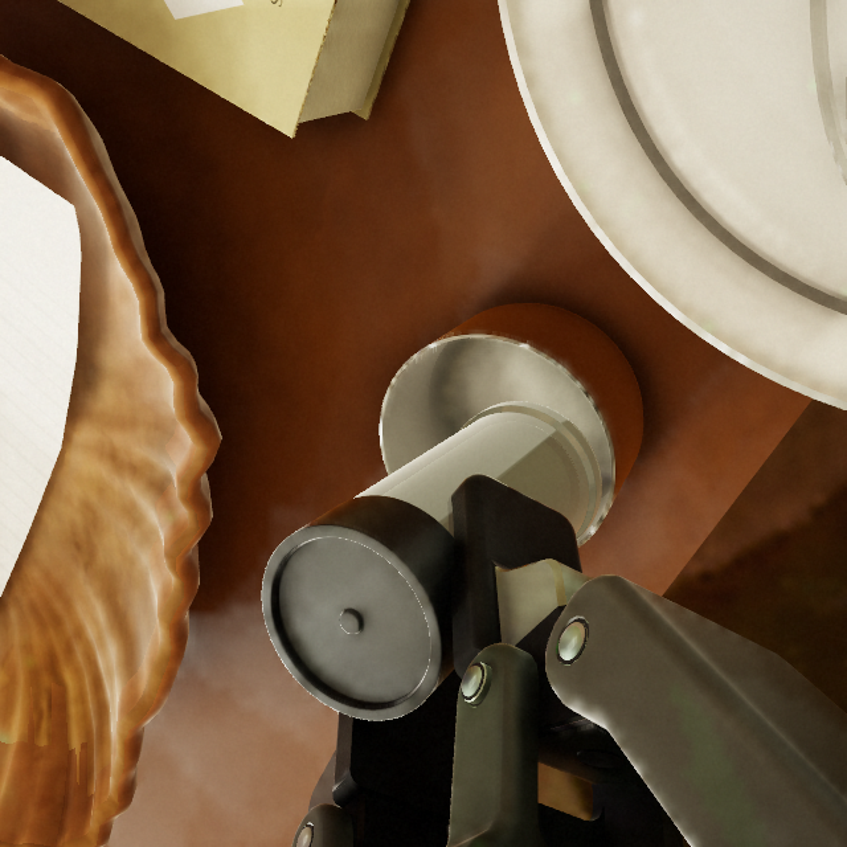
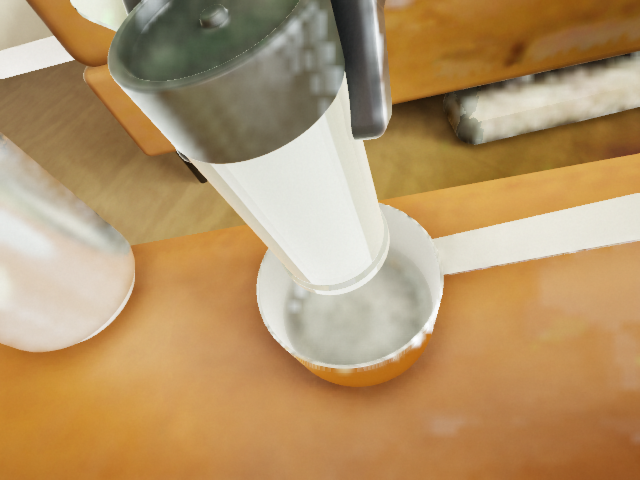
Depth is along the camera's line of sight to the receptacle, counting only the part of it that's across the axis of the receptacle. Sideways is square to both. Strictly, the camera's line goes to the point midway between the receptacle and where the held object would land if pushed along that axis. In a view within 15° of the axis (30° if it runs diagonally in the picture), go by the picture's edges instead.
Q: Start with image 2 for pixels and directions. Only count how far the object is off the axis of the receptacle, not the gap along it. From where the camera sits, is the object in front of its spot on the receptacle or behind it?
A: behind
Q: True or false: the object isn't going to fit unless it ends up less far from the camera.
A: True
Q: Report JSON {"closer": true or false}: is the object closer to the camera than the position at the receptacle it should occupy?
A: {"closer": false}
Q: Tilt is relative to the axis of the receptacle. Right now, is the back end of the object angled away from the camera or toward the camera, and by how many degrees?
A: Toward the camera, 4 degrees
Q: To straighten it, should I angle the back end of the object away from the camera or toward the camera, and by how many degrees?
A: Away from the camera, 4 degrees
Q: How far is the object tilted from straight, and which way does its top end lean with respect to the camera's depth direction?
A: 4 degrees, top end toward the camera
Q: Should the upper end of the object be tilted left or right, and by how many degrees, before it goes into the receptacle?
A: Right, 5 degrees
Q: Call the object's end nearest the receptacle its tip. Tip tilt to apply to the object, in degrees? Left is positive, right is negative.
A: +5°
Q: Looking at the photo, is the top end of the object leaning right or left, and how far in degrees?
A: Left, 5°
